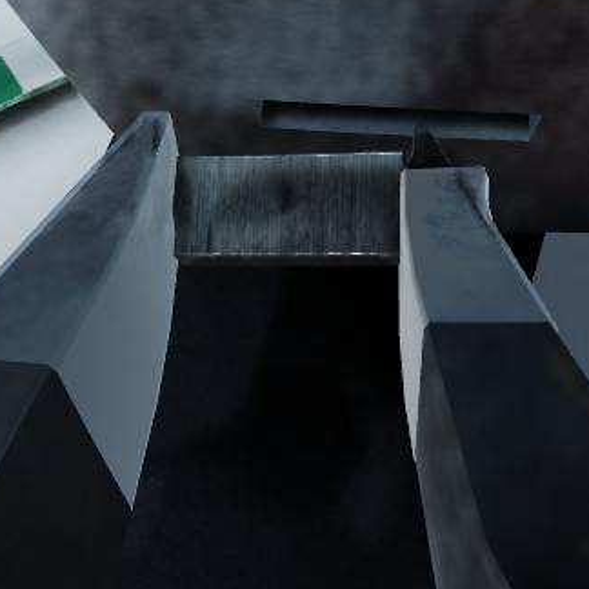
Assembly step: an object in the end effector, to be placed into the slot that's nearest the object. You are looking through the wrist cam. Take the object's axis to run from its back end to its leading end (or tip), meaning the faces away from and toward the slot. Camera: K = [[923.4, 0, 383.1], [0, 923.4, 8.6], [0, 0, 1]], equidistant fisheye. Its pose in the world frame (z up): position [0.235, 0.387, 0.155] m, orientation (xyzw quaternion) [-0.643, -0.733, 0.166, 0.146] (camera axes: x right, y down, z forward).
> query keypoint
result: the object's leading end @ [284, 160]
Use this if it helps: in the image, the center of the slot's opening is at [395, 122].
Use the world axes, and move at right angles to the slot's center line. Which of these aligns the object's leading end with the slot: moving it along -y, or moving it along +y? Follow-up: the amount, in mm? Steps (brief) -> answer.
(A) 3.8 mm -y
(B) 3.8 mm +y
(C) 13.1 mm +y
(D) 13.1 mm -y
Move right ≈ 13.0 mm, along [-0.08, 0.99, -0.07]
Move to the far side ≈ -3.0 mm, along [0.01, -0.07, -1.00]
y: 13.0 × 0.99 + -3.0 × -0.07 = 13.1 mm
=> C

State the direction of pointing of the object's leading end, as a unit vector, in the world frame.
[-0.99, -0.12, -0.02]

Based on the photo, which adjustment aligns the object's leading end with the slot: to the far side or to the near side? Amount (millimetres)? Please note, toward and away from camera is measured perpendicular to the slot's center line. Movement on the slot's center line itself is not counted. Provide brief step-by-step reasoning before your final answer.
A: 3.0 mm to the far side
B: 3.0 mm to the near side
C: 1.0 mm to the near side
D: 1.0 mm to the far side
Leading end at [284, 160], slot at [395, 122]
Gap along the axis ≈ 5.0 mm
Pushed straight in, it lands at [288, 121]
Its miss has a component of 7.7 px to the far side
Scale that way ≈ 2.58 px/mm
Offset = 7.7 / 2.58 = 3.0 mm
=> B

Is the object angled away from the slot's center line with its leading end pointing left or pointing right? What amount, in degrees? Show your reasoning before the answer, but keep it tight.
Leading end at [284, 160]
10 mm back along its center line: [280, 240]
If it were straight, that would be at [277, 240]
The difference has a component of 3.4 px right
At about 8.44 px/mm, that's 3.4 / 8.44 = 0.4 mm
Its back end leans asin(0.4 / 10) = 2° that way, so its leading end points left
=> Left, 2°

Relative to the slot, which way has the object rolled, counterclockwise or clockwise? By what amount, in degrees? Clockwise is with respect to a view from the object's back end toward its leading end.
Counterclockwise, 10°

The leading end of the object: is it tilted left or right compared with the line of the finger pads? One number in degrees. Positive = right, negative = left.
0

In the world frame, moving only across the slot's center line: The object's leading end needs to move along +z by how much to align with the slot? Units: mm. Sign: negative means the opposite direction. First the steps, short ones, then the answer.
Move right ≈ 13.0 mm, along [-0.08, 0.99, -0.07]
Move to the far side ≈ -3.0 mm, along [0.01, -0.07, -1.00]
z: 13.0 × -0.07 + -3.0 × -1.0 = 2.1 mm
=> +2.1

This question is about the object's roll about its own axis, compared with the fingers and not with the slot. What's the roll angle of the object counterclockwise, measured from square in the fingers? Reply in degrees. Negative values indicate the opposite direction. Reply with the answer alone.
+10

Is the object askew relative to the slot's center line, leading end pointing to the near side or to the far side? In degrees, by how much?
Far side, 1°

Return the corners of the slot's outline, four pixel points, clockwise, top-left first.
[249, 99], [543, 114], [529, 141], [260, 127]

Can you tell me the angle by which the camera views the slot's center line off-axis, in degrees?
71°

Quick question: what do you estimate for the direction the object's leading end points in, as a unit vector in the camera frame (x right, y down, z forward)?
[0.01, -0.89, 0.45]

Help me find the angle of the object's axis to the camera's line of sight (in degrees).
73°
